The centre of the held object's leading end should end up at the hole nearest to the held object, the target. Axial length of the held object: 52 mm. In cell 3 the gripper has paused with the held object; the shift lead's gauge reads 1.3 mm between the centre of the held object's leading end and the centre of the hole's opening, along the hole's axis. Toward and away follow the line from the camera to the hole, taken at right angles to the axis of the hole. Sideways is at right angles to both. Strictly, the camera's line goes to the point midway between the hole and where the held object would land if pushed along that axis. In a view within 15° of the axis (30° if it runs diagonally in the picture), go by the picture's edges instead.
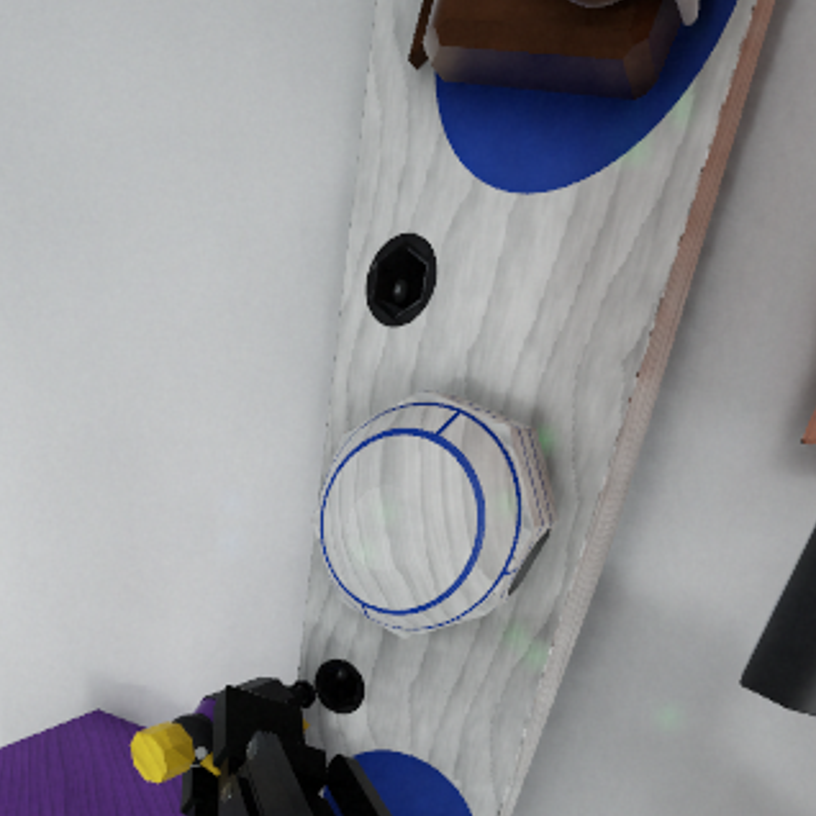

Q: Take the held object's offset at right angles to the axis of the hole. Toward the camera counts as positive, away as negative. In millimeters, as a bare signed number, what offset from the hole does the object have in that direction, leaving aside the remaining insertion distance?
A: -7.7
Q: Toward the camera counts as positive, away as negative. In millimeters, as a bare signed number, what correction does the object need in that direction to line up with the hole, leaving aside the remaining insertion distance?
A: 7.7
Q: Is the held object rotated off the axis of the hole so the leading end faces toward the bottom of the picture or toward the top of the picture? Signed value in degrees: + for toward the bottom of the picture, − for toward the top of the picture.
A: 4
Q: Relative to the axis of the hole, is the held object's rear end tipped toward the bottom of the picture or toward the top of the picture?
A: up
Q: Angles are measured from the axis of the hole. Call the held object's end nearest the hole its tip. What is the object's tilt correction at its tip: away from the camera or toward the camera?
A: The tip needs 5° away from the camera.
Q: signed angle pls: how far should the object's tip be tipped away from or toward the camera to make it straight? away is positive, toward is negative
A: +5°
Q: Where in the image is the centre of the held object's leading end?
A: (308, 691)
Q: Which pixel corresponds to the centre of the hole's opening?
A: (339, 686)
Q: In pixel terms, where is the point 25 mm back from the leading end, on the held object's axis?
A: (240, 719)
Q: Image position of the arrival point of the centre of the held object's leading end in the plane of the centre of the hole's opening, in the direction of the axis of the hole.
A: (311, 690)
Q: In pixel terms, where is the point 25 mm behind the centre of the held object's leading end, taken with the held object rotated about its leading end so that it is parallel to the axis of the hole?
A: (250, 723)
